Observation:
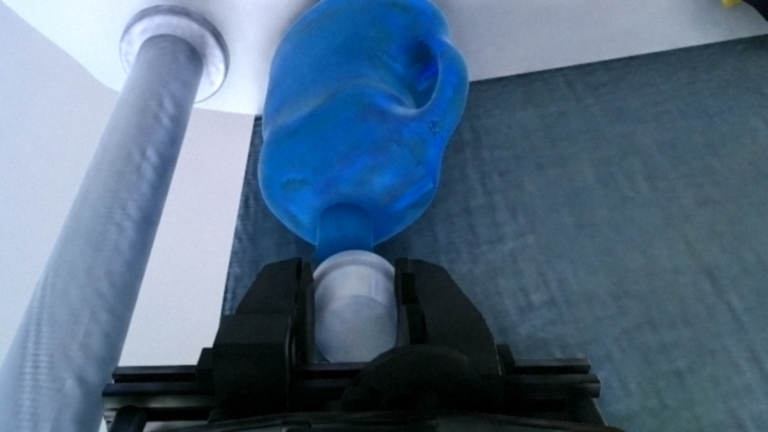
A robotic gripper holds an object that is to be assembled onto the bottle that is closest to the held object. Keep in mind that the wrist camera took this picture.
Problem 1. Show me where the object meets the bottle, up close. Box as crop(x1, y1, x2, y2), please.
crop(230, 202, 460, 432)
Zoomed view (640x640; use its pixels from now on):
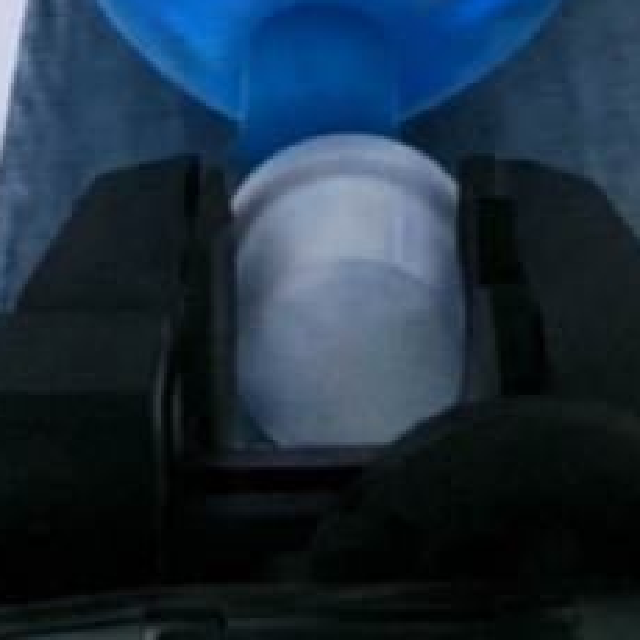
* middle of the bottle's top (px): [318, 144]
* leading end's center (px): [349, 254]
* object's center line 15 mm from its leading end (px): [349, 322]
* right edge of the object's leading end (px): [481, 257]
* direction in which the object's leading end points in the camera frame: [-0.03, -0.30, 0.95]
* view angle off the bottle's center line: 45.9°
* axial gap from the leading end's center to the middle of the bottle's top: 7.7 mm
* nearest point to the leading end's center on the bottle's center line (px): [316, 203]
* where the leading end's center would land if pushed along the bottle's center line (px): [350, 196]

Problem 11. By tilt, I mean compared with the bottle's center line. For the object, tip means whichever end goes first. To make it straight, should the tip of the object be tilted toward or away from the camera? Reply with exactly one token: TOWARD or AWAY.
TOWARD

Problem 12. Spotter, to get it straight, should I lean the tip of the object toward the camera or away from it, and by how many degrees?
Toward the camera, 25.2°

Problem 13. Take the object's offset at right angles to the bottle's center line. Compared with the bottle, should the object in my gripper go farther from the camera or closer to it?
It should go closer to the camera.

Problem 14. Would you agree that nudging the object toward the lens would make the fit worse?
No
